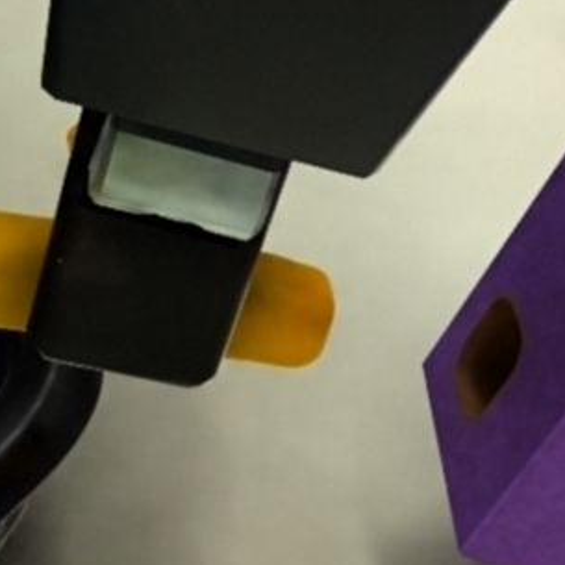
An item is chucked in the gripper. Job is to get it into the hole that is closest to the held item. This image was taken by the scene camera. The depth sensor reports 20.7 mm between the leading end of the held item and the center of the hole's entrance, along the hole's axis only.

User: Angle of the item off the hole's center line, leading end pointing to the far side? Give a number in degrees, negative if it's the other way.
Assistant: -8

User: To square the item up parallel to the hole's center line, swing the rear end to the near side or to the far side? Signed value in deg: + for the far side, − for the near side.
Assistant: -8

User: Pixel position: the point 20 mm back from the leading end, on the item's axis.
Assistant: (168, 294)

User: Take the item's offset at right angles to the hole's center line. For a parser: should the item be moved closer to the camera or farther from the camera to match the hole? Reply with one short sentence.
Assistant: It should be moved closer to the camera.

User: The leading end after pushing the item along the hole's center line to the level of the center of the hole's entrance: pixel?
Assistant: (467, 372)

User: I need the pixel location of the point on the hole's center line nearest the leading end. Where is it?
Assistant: (347, 301)

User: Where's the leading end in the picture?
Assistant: (329, 319)

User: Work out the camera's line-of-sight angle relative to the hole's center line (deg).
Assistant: 64

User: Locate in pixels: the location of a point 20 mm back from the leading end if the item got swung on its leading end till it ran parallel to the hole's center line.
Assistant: (180, 262)

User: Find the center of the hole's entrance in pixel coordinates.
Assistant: (487, 356)

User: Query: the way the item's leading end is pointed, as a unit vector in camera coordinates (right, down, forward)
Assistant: [0.95, 0.16, 0.26]
